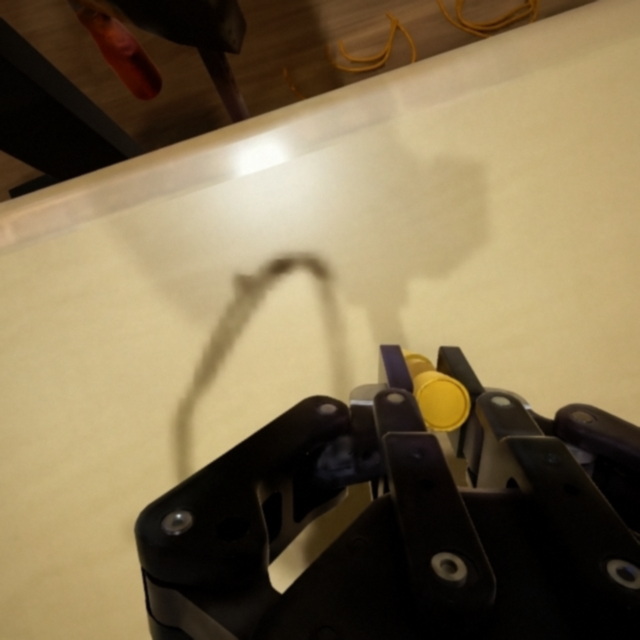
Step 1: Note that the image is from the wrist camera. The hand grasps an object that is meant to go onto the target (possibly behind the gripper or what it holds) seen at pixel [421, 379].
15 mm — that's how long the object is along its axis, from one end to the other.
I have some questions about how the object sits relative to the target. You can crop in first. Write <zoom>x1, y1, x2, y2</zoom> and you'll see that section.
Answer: <zoom>360, 330, 480, 450</zoom>
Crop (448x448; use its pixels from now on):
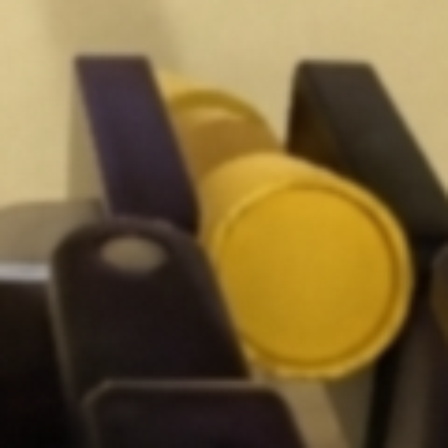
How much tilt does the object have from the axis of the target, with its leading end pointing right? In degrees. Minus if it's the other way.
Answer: 0.1
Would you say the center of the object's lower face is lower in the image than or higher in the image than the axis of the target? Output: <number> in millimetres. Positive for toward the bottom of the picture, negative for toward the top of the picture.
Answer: 4.1
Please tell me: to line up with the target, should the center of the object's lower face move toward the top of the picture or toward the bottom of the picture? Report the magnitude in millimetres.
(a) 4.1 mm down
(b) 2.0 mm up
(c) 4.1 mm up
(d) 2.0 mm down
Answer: c
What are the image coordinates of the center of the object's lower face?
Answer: (266, 246)
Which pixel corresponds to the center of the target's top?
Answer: (229, 183)
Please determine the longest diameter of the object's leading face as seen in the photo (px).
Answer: 188
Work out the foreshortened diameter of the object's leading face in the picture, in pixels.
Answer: 185
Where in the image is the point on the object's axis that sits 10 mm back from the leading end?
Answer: (293, 266)
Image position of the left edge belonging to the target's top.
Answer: (163, 183)
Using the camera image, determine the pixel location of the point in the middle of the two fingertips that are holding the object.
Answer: (211, 151)
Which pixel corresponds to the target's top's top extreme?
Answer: (229, 117)
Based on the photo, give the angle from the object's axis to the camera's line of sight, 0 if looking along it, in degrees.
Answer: 14.1
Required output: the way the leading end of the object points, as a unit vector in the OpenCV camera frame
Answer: [0.04, 0.02, 1.00]
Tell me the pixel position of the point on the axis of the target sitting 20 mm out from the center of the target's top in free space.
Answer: (278, 213)
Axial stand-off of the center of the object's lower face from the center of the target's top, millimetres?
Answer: Unclear from nearly end-on: about 2 to 18 mm. A look from the side would help.
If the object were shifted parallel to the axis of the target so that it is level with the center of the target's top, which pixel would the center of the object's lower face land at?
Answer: (244, 230)
